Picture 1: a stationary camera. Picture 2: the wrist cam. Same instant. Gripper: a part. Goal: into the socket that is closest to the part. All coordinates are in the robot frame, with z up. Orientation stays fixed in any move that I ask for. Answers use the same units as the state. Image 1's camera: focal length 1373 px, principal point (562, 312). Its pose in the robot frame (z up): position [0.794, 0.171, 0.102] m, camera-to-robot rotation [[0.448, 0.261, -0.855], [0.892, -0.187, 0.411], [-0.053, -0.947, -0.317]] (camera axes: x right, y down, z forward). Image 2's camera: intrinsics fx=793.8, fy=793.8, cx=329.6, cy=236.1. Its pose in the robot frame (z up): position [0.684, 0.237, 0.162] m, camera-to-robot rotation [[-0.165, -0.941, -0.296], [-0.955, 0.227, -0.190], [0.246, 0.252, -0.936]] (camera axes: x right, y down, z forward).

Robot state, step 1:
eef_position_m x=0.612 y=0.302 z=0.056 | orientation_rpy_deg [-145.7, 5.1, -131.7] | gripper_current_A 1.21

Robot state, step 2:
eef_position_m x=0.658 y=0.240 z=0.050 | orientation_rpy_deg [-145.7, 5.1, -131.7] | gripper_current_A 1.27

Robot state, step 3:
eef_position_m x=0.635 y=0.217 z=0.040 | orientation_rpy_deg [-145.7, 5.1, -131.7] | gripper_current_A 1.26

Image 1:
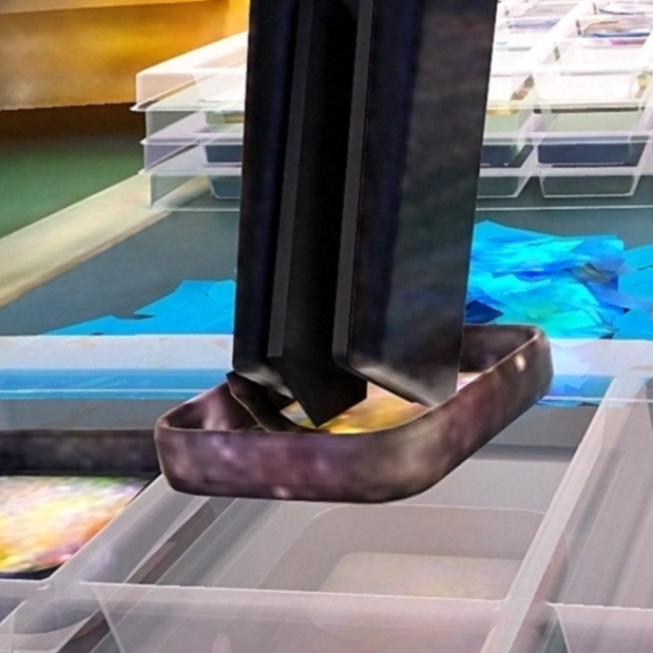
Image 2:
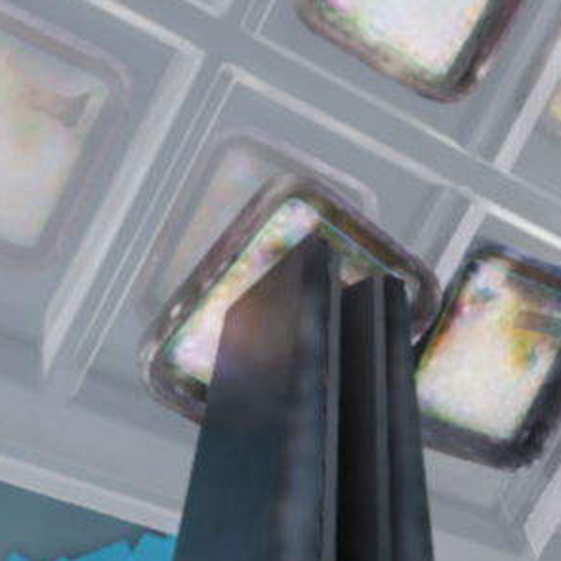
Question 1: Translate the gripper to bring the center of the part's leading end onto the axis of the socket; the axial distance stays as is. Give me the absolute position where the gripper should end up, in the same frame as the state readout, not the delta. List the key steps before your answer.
Now at x=0.635 y=0.217 z=0.040
Move by x=0.003 y=0.000 z=0.000
x: 0.635 + 0.003 = 0.638
y: 0.217 + 0.000 = 0.217
z: 0.040 + 0.000 = 0.040
Answer: x=0.638 y=0.217 z=0.040

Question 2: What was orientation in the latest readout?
[-145.7, 5.1, -131.7]

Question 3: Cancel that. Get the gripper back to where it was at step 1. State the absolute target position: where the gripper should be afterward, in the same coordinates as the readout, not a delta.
x=0.612 y=0.302 z=0.056
